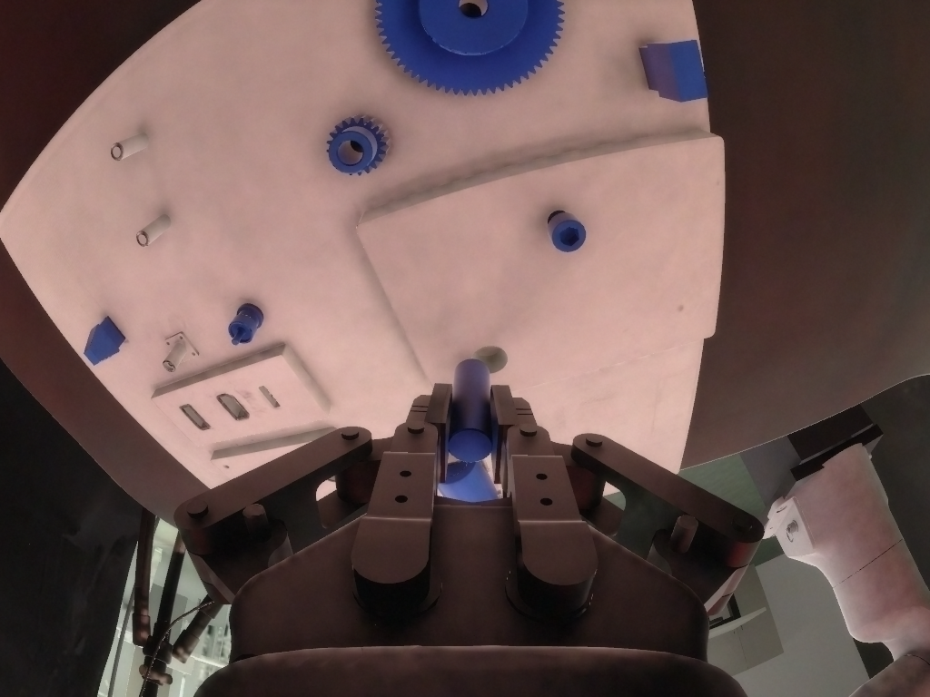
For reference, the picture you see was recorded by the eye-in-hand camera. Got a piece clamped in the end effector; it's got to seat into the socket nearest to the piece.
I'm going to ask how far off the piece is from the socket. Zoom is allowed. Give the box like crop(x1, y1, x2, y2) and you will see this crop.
crop(380, 300, 570, 490)
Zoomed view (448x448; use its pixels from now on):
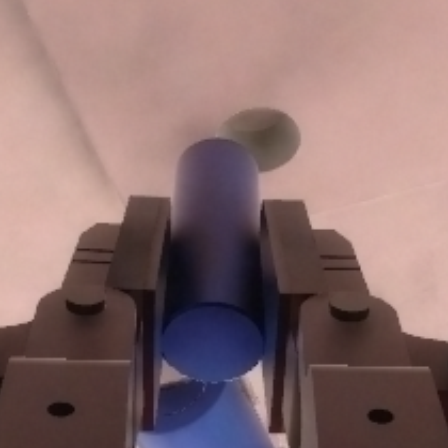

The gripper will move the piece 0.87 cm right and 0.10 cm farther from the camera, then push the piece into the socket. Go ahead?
Not yet. Tilt the piece's rear end 3° right and 12° farther from the camera, pivoting on its leading end. Then make that move, and push it straight in.

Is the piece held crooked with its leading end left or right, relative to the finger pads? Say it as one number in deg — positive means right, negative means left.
1

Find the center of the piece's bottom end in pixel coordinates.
[216, 173]

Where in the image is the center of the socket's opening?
[257, 141]

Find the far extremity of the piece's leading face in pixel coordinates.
[221, 208]

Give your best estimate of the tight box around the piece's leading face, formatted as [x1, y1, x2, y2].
[175, 136, 258, 208]

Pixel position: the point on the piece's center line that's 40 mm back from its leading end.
[213, 306]

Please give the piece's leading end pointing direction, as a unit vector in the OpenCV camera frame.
[0.03, -0.46, 0.89]

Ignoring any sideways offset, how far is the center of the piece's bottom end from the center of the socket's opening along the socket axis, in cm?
0.88 cm

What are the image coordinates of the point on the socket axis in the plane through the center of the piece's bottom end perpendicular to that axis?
[262, 171]

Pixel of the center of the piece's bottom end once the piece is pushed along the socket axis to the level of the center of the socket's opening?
[214, 143]

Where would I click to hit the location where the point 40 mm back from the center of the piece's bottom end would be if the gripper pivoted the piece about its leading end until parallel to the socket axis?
[232, 342]

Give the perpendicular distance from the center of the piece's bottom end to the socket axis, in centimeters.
0.87 cm
